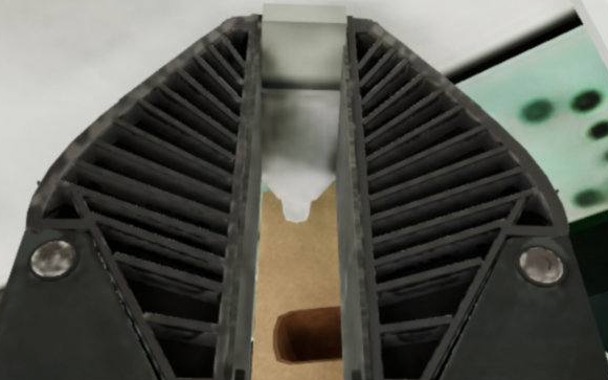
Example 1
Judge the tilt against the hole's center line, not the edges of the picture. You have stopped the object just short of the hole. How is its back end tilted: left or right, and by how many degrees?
Right, 12°
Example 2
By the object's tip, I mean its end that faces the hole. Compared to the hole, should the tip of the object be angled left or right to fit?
Right.
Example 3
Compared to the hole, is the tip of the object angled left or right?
Left.
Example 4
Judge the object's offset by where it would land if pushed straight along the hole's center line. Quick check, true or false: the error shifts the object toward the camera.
False
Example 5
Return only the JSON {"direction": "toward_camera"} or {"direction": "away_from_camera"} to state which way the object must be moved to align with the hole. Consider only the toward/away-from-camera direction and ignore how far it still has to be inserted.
{"direction": "toward_camera"}
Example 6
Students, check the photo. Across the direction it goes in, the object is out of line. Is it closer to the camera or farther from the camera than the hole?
Farther
